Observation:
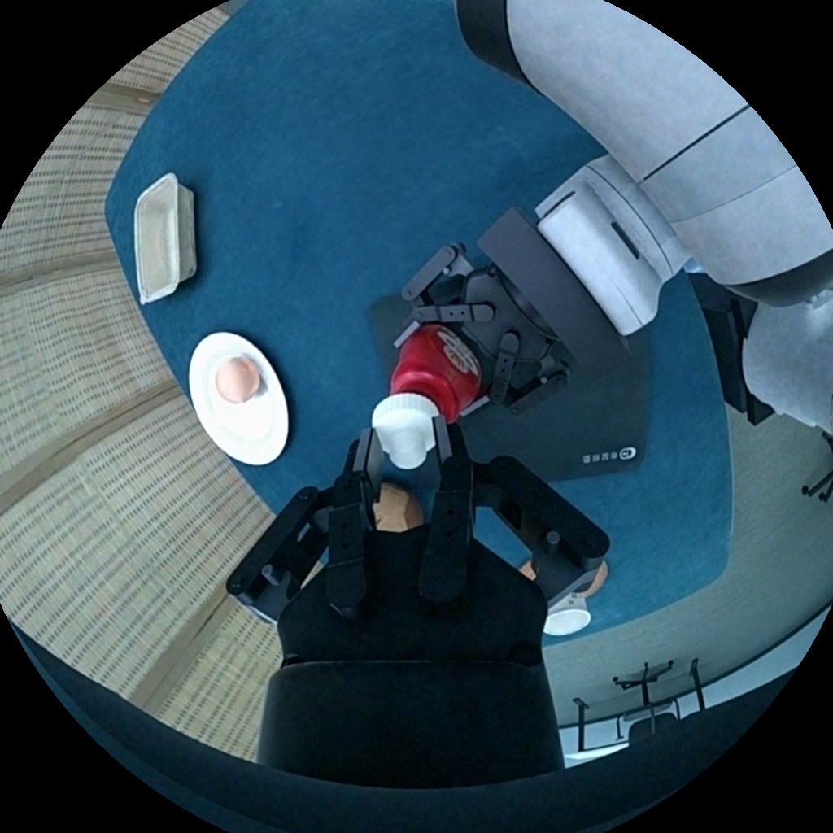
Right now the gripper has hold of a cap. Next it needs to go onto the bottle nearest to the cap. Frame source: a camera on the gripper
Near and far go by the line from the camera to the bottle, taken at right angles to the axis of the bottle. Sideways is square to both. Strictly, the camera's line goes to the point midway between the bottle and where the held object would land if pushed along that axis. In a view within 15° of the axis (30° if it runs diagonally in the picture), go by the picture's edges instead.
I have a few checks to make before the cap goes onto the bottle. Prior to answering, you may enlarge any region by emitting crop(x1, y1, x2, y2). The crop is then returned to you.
crop(360, 340, 490, 470)
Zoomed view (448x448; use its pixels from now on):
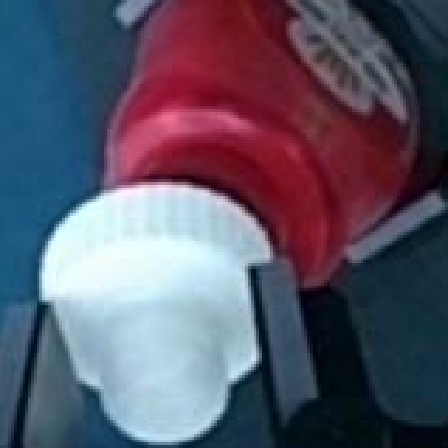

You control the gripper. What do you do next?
Swing the cap's back end 23° to the left and 9° toward the viewer, pivoting on its leading end. Move the cap 3 mm to the right. Then push it straight on.

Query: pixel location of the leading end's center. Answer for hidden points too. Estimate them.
(158, 272)

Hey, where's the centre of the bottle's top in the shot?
(195, 242)

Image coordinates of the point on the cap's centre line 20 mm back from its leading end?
(162, 359)

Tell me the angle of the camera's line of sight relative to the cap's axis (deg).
43

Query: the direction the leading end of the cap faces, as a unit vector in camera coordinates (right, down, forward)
[-0.06, -0.68, 0.73]

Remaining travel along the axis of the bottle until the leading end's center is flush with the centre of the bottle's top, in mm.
13 mm

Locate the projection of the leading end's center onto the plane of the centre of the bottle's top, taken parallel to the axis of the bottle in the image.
(177, 242)
